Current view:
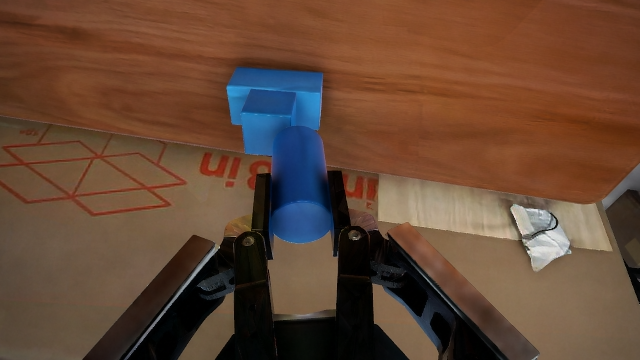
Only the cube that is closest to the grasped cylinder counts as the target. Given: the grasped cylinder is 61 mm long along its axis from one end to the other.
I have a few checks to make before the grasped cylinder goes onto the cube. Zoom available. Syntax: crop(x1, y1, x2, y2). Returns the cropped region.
crop(220, 90, 400, 270)
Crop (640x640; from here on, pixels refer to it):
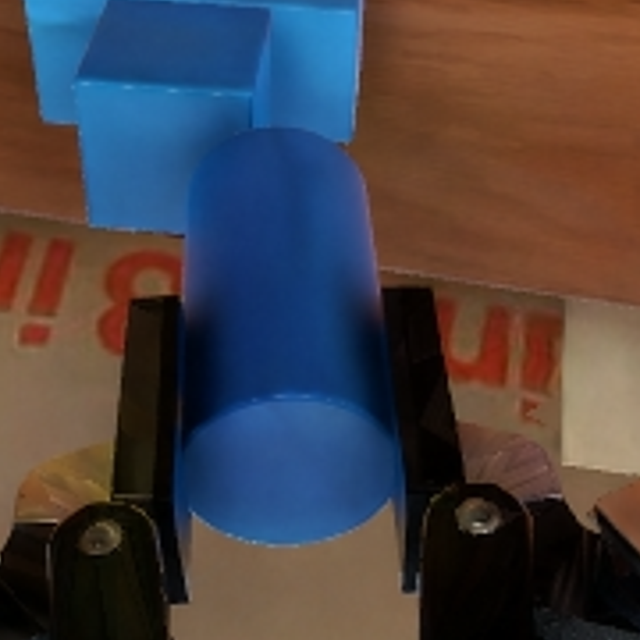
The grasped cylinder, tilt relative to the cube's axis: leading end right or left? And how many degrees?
7° left
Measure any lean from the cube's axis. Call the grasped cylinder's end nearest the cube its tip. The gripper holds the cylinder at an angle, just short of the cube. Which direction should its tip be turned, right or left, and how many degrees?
Right, 7 degrees
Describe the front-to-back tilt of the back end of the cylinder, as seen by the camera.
Leaning toward the camera
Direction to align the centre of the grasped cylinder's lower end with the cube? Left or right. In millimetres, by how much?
19 mm left
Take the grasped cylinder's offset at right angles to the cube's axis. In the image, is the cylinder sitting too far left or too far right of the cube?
Right
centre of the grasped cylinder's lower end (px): (277, 200)
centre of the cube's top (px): (165, 164)
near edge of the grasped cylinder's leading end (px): (296, 125)
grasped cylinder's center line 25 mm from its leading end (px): (281, 297)
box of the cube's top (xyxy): [70, 79, 253, 242]
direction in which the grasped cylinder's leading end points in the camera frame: [-0.07, -0.66, 0.75]
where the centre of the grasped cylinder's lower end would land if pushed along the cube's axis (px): (279, 186)
